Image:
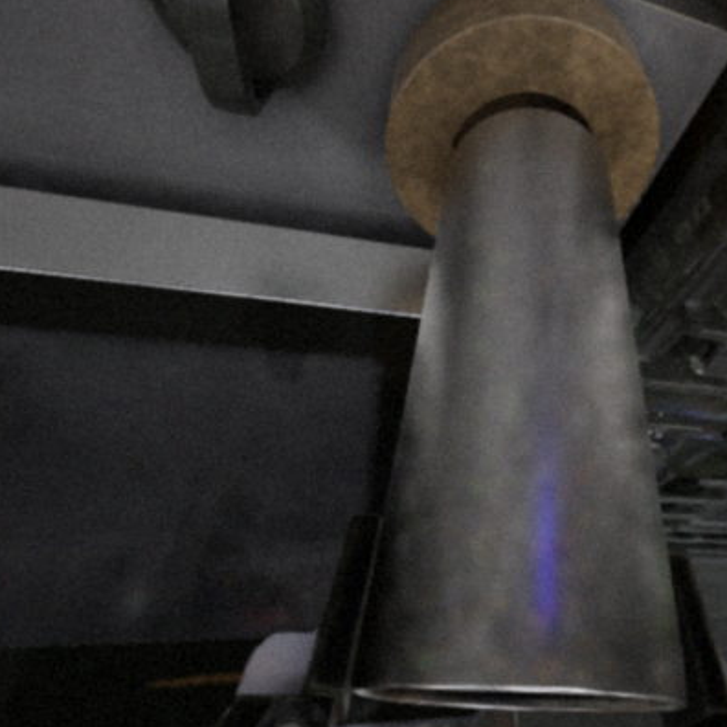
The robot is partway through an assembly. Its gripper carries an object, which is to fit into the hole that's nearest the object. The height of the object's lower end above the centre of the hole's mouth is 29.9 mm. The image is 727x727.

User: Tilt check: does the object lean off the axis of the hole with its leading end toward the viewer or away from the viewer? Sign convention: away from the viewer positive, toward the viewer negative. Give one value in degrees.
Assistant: 4
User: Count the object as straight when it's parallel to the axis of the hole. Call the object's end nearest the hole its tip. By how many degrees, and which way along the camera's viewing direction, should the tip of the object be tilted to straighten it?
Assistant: 4° toward the camera
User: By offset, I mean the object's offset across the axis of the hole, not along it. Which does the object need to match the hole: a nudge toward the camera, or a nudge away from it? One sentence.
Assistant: It needs a nudge away from the camera.
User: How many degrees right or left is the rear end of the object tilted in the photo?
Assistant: 5° left.
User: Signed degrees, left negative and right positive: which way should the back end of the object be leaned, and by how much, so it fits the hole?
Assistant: +5°
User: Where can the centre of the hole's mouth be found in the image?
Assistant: (523, 166)
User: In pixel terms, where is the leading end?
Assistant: (527, 186)
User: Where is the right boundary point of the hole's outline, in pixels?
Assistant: (597, 154)
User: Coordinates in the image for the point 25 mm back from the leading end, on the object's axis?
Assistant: (527, 219)
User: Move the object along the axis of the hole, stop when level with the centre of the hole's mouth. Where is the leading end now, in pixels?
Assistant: (523, 148)
